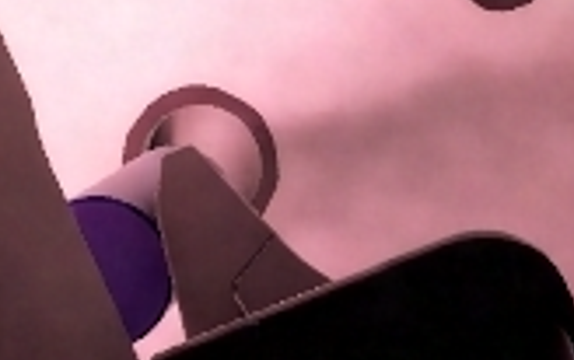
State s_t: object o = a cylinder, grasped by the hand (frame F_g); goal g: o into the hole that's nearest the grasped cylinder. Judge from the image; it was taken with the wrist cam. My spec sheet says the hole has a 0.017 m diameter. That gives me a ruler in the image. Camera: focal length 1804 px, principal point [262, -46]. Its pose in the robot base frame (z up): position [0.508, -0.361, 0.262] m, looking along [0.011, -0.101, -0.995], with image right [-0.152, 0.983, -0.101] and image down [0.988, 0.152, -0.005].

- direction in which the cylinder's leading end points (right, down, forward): [0.12, 0.00, 0.99]
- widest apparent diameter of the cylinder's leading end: 125 px
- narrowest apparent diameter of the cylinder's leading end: 122 px
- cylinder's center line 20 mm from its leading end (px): [147, 230]
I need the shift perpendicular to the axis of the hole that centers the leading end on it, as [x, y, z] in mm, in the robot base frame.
[-3.5, 0.4, 0.0]
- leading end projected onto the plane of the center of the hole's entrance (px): [193, 190]
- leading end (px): [175, 207]
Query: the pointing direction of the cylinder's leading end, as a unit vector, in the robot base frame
[0.00, 0.02, -1.00]
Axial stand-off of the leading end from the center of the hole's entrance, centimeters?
Can't tell exactly when looking along the axis: roughly 1.2 to 3.8 cm. A side view would settle it.
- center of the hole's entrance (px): [200, 166]
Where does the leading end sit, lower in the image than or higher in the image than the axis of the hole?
lower
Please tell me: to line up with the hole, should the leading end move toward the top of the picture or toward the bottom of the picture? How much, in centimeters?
0.3 cm up
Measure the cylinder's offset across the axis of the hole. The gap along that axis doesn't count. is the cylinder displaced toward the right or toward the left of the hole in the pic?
toward the left
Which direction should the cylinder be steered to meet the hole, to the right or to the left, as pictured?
It should be steered to the right.
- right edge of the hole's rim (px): [262, 167]
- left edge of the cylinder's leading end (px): [113, 206]
